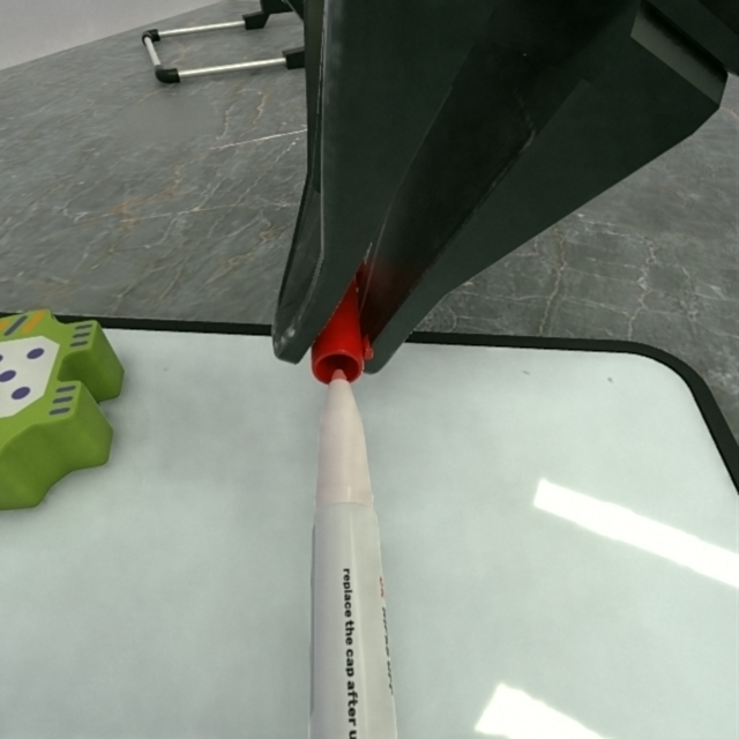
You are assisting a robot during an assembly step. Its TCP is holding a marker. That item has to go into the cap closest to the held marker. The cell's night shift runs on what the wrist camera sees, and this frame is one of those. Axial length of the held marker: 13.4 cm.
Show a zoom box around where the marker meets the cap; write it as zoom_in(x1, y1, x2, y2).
zoom_in(250, 330, 440, 520)
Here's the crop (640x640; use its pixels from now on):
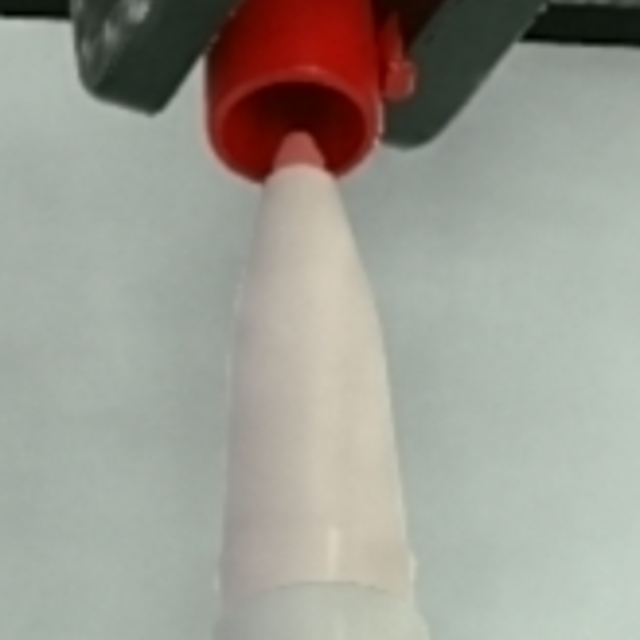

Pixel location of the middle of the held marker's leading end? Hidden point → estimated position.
(298, 138)

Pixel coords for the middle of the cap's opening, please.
(293, 132)

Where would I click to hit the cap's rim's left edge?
(219, 136)

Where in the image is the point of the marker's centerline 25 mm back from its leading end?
(313, 494)

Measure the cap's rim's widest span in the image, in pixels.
148 px

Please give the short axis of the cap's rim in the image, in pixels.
101 px

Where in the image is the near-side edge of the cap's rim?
(290, 79)

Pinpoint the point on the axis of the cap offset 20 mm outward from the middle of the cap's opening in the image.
(309, 413)

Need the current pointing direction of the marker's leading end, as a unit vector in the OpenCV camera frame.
[-0.07, -0.69, 0.72]

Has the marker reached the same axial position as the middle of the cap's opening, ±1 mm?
Yes

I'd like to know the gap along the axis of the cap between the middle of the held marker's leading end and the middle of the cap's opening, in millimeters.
0 mm

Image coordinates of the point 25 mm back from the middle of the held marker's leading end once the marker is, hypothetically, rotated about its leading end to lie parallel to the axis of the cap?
(320, 506)

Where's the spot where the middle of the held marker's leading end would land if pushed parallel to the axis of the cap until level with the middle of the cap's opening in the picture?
(298, 134)

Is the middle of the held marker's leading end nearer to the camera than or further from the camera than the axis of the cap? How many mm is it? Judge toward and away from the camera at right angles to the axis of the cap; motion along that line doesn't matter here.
0 mm

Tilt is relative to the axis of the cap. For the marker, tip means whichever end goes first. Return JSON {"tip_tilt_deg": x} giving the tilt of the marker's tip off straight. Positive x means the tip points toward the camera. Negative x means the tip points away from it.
{"tip_tilt_deg": -3}

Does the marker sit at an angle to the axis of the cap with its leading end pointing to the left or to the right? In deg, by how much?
Right, 1 degree
